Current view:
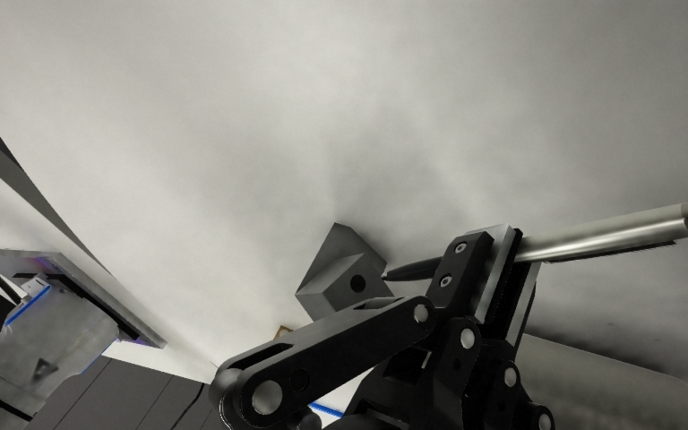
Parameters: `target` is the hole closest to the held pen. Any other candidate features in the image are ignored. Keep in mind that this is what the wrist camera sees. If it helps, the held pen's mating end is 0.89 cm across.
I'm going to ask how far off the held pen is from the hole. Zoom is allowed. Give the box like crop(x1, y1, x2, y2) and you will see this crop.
crop(340, 230, 440, 330)
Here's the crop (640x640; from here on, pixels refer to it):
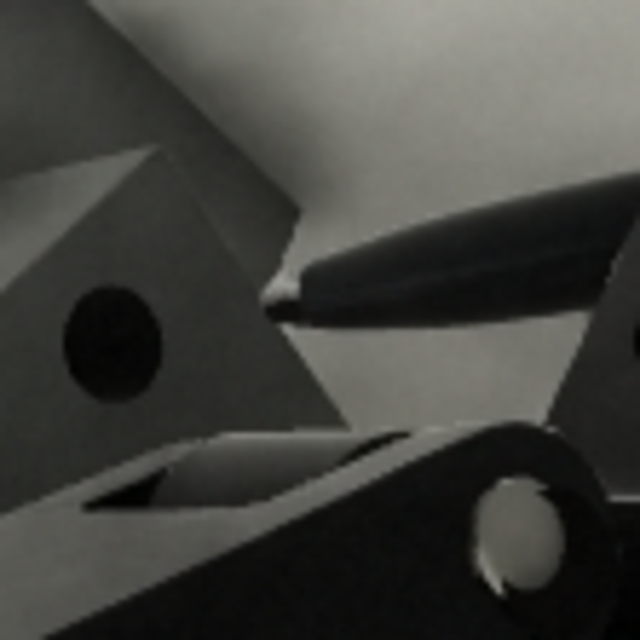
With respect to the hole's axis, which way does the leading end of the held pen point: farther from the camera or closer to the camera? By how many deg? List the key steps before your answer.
If it were straight, the held pen would be seen about 36° from end-on
It's seen about 39° from end-on
Its rear end leans 39 - 36 = 3° farther from the camera, so its leading end points closer to the camera
=> Closer, 3°
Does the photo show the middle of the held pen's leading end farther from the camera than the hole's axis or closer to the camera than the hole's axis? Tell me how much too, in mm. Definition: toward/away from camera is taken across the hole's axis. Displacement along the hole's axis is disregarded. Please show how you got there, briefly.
Leading end at (275, 303), hole at (113, 344)
Gap along the axis ≈ 22.8 mm
Pushed straight in, it lands at (125, 322)
Its miss has a component of 14.4 px farther from the camera
Scale that way ≈ 9.44 px/mm
Offset = 14.4 / 9.44 = 1.5 mm
=> Farther, 1.5 mm
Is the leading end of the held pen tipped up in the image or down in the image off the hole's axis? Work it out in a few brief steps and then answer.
Leading end at (275, 303)
30 mm back along its center line: (533, 255)
If it were straight, that would be at (522, 273)
The difference has a component of 16.7 px up in the image
At about 14.2 px/mm, that's 16.7 / 14.2 = 1.2 mm
Its rear end leans asin(1.2 / 30) = 2° that way, so its leading end points down in the image
=> Down
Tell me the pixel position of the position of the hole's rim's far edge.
(162, 338)
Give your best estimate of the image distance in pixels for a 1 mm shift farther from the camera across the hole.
9.5
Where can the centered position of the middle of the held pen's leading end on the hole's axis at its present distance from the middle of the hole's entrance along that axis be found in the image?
(263, 327)
